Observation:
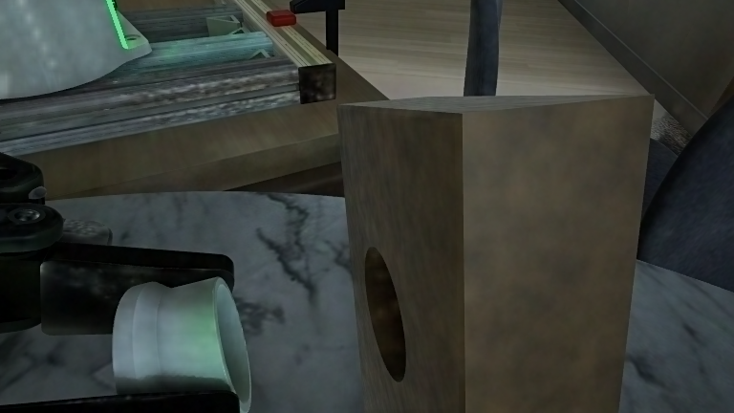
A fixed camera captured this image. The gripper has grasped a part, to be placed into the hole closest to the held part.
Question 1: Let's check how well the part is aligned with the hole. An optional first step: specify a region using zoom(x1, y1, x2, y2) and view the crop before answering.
zoom(70, 13, 470, 413)
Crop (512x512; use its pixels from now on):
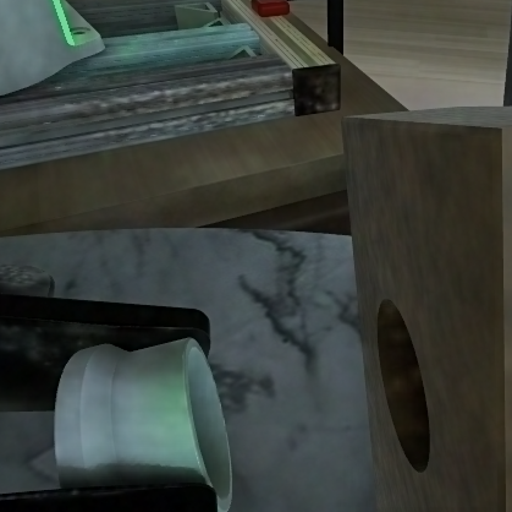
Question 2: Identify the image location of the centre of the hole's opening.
(399, 382)
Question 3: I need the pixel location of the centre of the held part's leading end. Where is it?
(210, 420)
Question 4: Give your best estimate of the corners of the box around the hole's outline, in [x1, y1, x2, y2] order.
[377, 298, 429, 472]
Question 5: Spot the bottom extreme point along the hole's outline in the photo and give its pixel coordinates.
(418, 472)
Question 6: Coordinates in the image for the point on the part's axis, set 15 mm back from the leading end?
(116, 448)
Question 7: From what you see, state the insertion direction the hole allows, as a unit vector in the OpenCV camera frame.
[0.96, -0.14, 0.23]
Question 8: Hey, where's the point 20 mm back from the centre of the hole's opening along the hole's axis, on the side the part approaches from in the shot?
(289, 406)
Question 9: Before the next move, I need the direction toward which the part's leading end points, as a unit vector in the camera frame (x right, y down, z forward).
[0.95, -0.24, 0.19]
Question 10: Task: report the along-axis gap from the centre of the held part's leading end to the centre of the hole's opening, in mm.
33 mm
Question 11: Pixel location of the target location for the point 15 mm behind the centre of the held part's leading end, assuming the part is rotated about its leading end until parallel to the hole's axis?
(114, 441)
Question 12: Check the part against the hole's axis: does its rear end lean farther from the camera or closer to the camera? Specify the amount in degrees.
farther, 4 degrees
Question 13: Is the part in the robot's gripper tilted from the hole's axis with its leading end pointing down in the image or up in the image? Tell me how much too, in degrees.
up, 5 degrees
